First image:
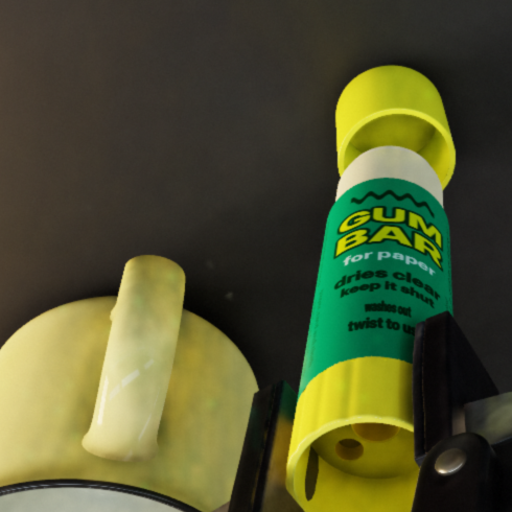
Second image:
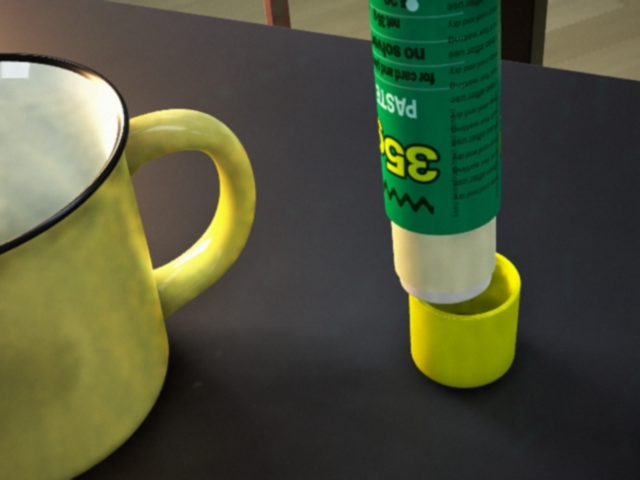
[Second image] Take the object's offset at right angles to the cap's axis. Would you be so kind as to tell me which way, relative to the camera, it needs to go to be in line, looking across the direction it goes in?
Away from the camera

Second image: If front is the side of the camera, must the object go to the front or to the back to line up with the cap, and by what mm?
To the back, 3.2 mm.

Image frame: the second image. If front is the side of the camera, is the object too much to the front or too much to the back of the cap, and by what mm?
Too much to the front, 3.2 mm.

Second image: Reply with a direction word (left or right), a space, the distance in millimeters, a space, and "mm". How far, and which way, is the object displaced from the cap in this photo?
left 5.1 mm

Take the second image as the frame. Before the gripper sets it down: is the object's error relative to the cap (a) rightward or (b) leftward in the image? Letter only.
b

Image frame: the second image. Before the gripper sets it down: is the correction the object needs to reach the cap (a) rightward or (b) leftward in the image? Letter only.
a

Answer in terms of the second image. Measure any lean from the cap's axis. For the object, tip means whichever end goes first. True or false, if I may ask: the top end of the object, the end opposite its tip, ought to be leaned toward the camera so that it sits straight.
True

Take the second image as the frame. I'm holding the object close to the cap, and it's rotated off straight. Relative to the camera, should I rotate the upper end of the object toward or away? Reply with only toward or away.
toward

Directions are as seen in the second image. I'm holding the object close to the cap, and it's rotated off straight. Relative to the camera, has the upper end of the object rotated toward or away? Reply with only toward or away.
away

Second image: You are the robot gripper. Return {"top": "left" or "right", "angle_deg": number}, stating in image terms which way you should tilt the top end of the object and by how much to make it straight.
{"top": "right", "angle_deg": 2}

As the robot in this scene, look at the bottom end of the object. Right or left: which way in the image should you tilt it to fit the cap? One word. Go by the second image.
left

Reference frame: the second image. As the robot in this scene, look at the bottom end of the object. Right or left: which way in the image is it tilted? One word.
right
